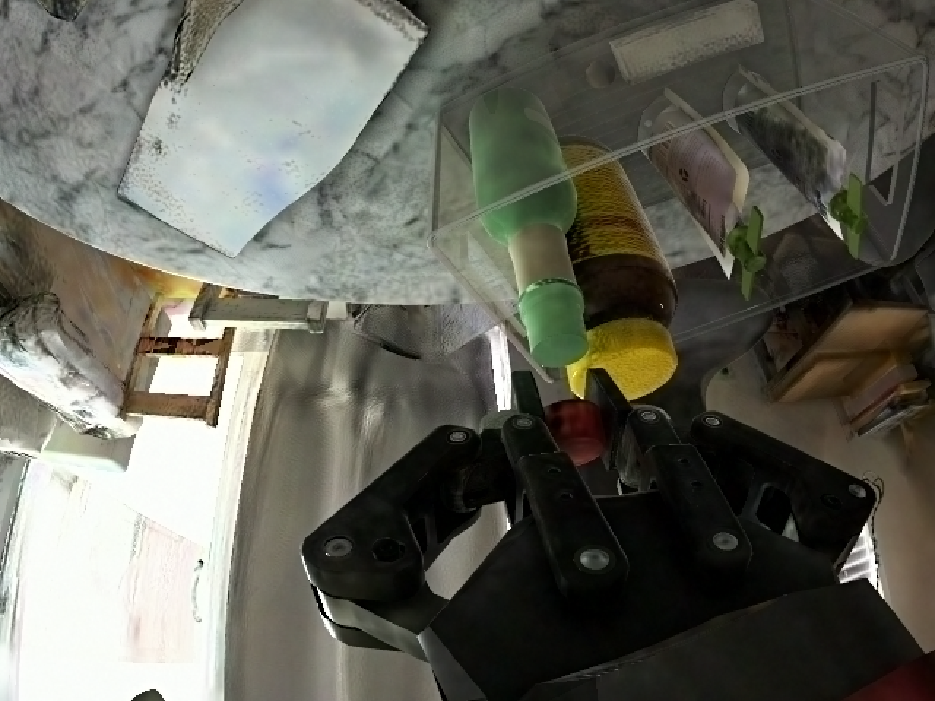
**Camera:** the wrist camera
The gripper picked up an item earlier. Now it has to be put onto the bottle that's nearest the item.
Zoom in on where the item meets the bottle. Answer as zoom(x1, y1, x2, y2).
zoom(460, 310, 630, 480)
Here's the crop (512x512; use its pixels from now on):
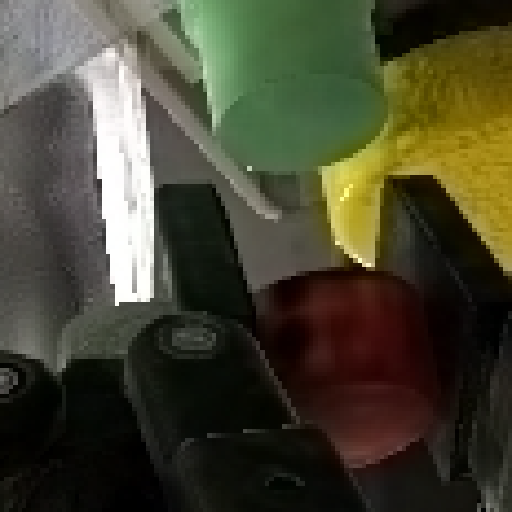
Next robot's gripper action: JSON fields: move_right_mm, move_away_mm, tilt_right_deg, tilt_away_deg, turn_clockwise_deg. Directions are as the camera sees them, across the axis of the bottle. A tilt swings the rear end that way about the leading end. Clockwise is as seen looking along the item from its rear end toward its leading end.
{"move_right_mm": 2.3, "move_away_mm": -0.3, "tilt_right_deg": -1, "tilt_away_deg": 5, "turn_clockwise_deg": 0}
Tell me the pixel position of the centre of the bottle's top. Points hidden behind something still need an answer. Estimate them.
(303, 125)
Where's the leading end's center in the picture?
(318, 325)
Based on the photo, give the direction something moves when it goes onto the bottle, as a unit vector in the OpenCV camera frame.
[-0.05, -0.82, 0.57]
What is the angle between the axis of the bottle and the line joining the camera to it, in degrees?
57
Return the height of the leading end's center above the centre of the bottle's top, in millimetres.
26.6
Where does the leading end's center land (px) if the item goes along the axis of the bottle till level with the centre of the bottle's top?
(284, 130)
